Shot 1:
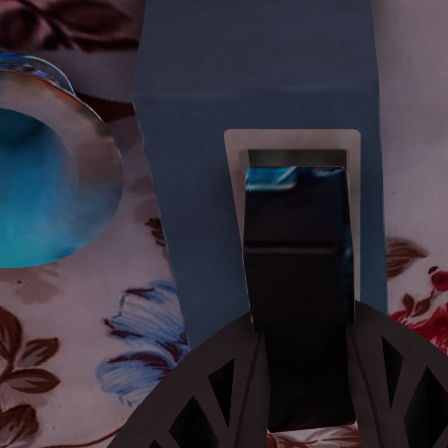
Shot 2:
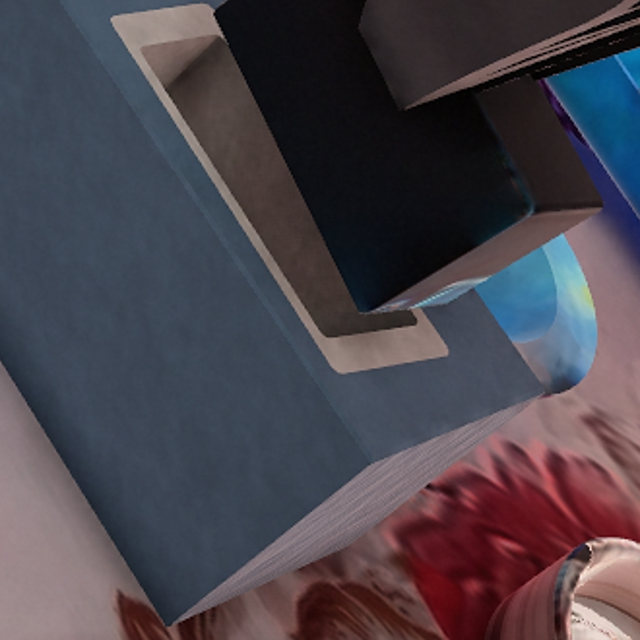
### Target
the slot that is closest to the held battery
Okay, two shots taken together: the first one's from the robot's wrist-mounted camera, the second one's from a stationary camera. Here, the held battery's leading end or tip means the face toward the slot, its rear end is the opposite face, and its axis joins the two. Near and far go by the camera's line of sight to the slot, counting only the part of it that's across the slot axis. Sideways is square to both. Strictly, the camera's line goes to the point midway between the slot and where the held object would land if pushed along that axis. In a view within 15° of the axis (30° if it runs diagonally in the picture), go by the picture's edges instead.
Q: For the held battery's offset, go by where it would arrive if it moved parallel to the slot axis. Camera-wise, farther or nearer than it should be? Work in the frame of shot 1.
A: Nearer
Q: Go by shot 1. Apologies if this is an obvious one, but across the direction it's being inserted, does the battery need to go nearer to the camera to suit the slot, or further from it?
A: further
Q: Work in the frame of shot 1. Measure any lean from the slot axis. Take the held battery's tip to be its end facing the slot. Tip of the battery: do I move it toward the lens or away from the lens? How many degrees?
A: Toward the lens, 8°
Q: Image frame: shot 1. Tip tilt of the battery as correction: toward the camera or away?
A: As correction, the tip should be tilted 8° toward the camera.
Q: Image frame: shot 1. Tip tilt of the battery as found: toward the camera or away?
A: As found, the tip is tilted 8° away from the camera.
